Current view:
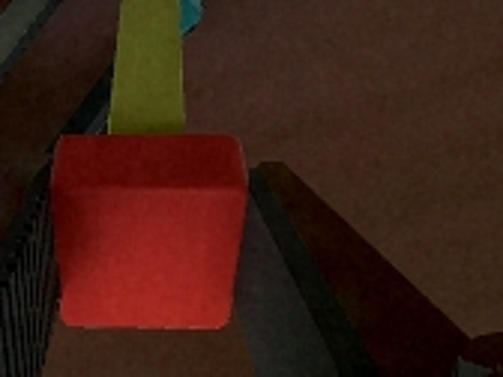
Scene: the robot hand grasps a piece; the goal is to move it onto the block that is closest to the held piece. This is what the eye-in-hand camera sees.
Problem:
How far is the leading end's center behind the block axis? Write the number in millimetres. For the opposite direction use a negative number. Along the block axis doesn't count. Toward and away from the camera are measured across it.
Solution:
-3
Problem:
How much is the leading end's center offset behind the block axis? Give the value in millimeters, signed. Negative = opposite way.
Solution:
-3
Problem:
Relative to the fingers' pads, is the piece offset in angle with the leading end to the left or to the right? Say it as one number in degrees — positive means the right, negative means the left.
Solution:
0
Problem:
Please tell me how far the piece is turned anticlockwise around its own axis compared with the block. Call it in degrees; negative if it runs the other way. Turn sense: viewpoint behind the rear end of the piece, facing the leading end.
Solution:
-2
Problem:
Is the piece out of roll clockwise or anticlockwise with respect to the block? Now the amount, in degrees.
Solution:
clockwise, 2°
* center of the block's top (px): (146, 194)
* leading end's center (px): (146, 209)
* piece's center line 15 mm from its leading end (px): (146, 266)
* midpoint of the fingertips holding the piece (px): (147, 230)
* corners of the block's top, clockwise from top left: (107, 125), (185, 124), (180, 251), (114, 252)
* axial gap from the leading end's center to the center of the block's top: 9 mm
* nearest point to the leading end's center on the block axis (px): (146, 224)
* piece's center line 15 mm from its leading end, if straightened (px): (145, 266)
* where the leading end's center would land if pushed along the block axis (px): (146, 178)
